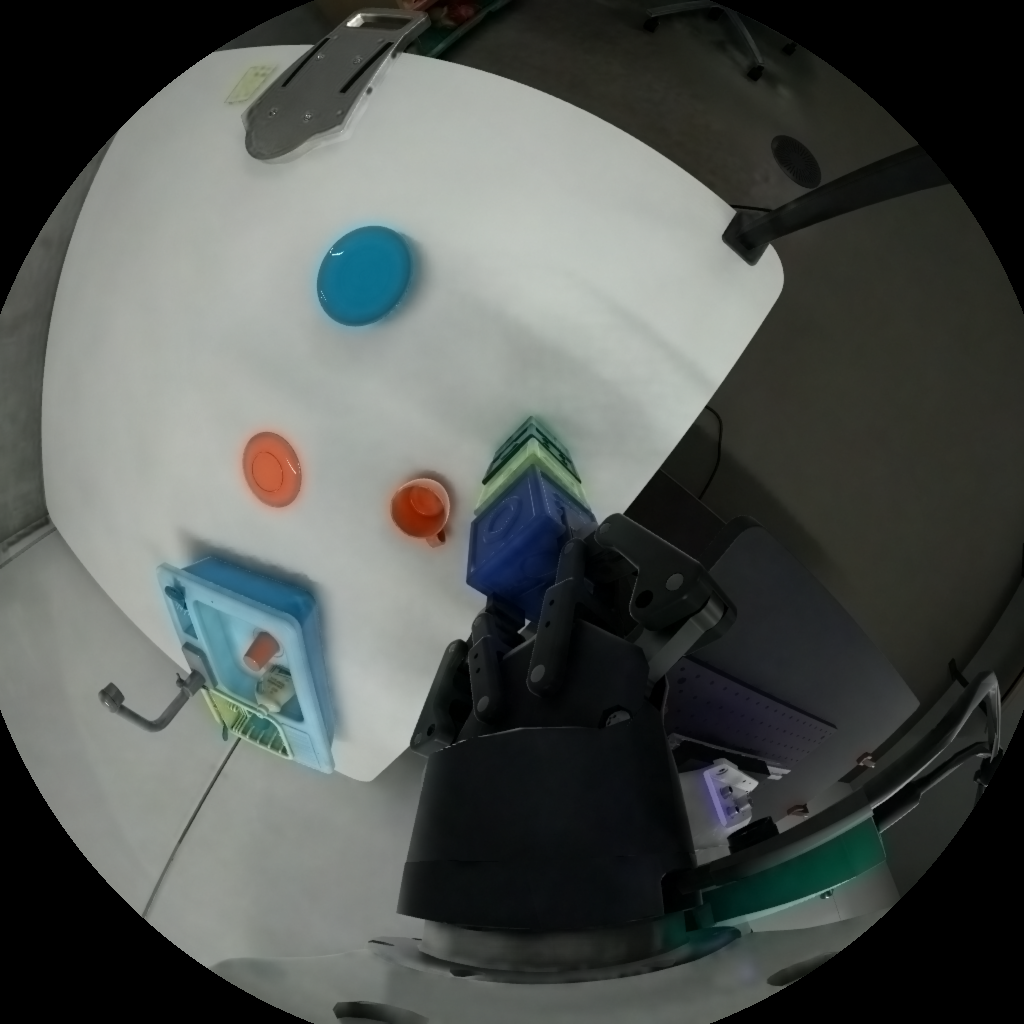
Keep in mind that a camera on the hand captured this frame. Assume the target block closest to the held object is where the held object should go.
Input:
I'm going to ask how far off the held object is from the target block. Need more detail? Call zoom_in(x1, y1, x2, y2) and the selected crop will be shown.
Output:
zoom_in(440, 430, 630, 620)
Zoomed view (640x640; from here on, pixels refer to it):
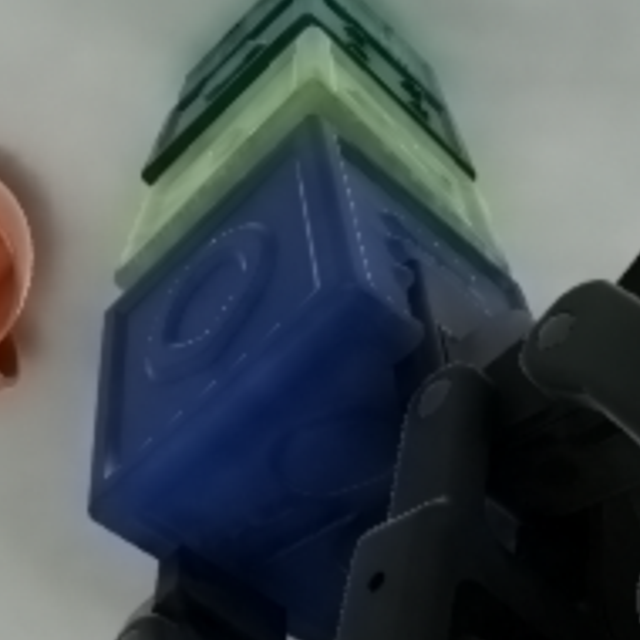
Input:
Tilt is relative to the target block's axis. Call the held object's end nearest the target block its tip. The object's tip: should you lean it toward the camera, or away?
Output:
away
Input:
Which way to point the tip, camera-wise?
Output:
Away from the camera.
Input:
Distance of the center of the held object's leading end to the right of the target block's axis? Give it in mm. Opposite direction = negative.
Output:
0
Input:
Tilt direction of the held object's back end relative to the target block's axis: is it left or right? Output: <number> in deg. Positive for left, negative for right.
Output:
-5
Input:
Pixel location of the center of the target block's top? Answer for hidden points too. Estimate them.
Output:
(312, 281)
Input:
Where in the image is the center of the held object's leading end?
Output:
(314, 298)
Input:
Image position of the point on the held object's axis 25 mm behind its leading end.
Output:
(327, 383)
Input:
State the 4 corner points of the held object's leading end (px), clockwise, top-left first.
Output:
(100, 311), (313, 103), (522, 285), (313, 461)
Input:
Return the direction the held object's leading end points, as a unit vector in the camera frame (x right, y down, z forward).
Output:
[-0.04, -0.53, 0.84]
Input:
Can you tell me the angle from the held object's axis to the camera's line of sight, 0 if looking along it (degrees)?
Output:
34
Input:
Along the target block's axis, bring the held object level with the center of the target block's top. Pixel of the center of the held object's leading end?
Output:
(314, 279)
